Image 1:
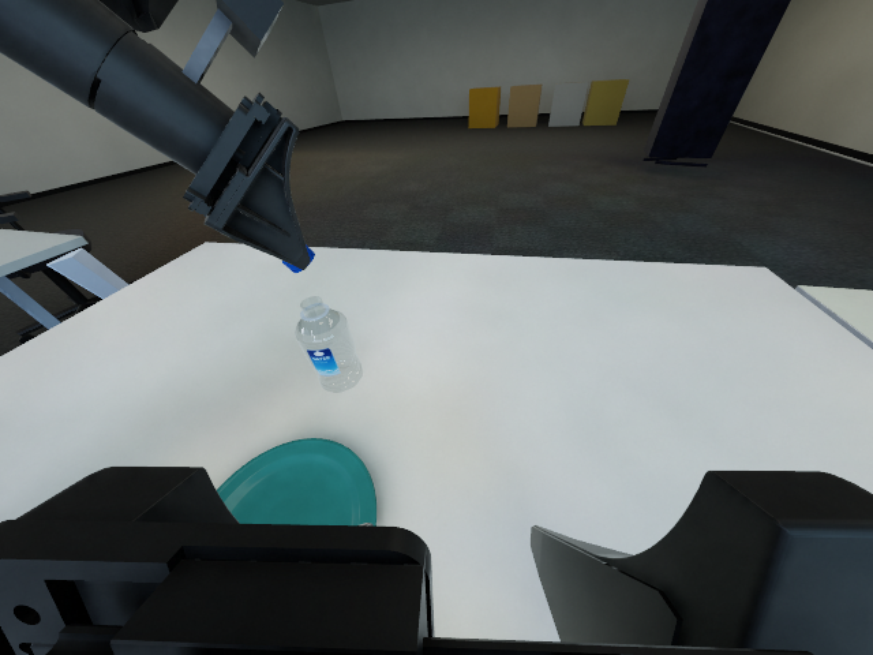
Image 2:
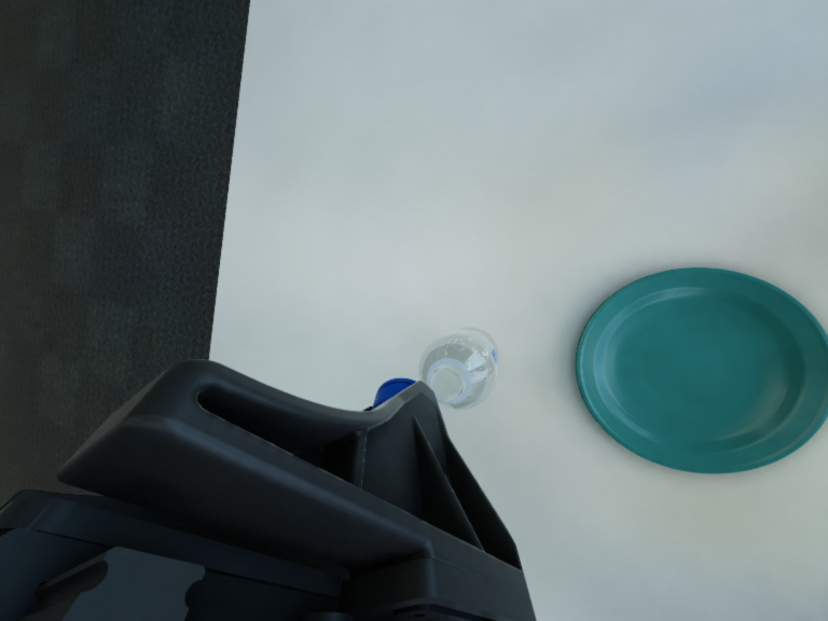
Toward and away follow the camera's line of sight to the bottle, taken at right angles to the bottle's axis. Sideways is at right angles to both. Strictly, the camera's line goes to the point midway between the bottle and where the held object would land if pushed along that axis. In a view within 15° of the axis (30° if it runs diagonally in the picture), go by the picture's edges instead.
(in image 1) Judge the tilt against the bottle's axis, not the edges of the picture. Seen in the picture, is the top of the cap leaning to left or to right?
left
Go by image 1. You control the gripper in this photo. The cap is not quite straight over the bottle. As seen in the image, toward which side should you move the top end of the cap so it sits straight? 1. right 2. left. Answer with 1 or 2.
1
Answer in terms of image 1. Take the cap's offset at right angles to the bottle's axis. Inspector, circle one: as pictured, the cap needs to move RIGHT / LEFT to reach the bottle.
Left
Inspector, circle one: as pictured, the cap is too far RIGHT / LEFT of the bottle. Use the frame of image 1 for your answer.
Right
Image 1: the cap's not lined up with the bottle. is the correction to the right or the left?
to the left
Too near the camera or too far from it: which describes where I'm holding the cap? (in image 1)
Too far from it.
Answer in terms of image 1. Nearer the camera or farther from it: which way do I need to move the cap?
Nearer the camera.
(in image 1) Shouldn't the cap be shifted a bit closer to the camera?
Yes
